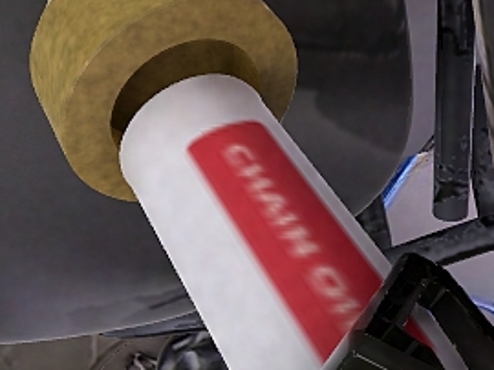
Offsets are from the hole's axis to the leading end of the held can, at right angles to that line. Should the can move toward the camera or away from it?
toward

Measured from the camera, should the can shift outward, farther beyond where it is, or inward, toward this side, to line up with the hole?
Inward
